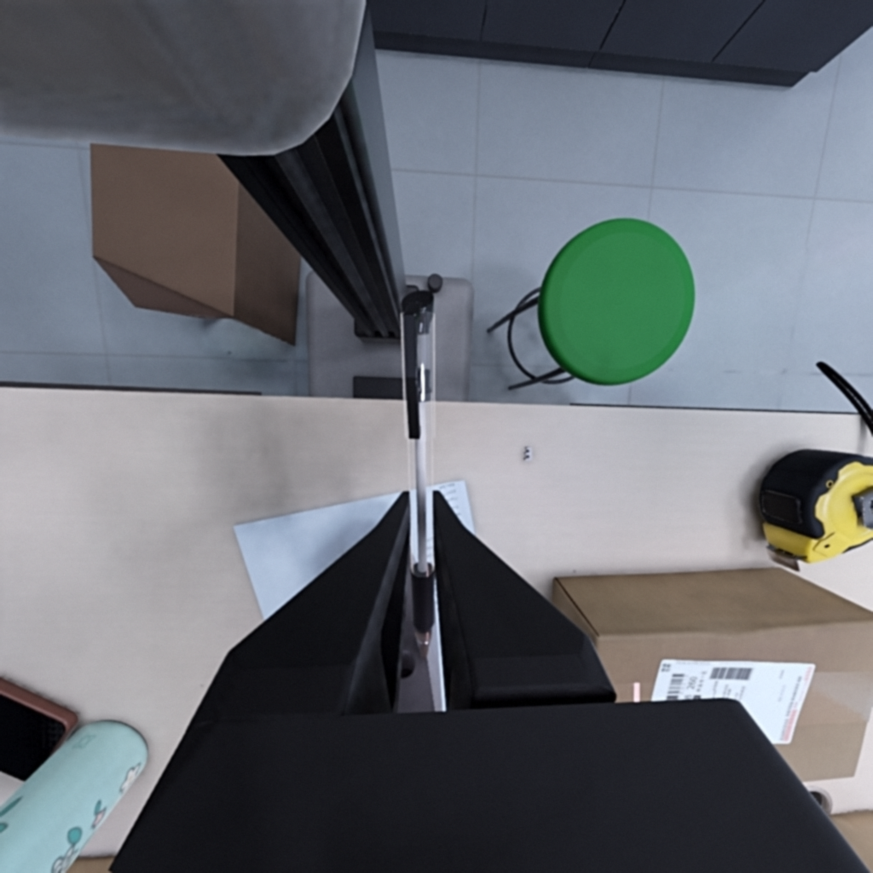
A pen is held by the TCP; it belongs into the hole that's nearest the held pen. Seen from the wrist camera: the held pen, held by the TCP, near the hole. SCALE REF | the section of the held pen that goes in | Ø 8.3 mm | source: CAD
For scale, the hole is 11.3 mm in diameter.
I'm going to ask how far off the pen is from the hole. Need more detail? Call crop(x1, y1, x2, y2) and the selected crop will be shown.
crop(350, 580, 470, 700)
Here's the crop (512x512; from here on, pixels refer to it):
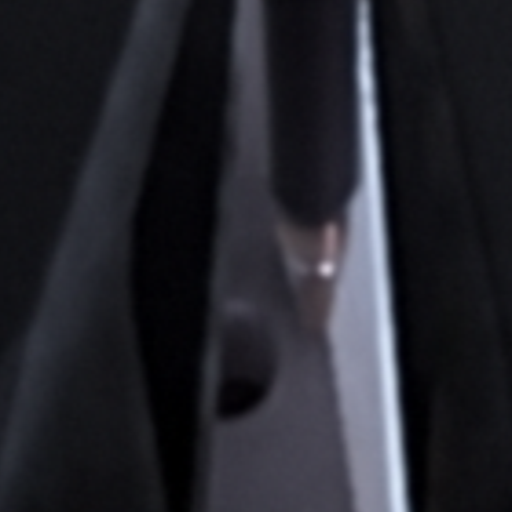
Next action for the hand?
Swing the pen's back end 13° closer to the camera, pivoting on its leading end. Move the pen 10 mm left. Then guide it straight in.
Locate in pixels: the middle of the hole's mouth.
(230,358)
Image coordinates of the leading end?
(317,342)
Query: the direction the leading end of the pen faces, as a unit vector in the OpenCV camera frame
[0.00, 0.96, 0.26]
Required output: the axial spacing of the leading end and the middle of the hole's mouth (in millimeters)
1
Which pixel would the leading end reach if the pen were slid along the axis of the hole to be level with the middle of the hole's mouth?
(317,348)
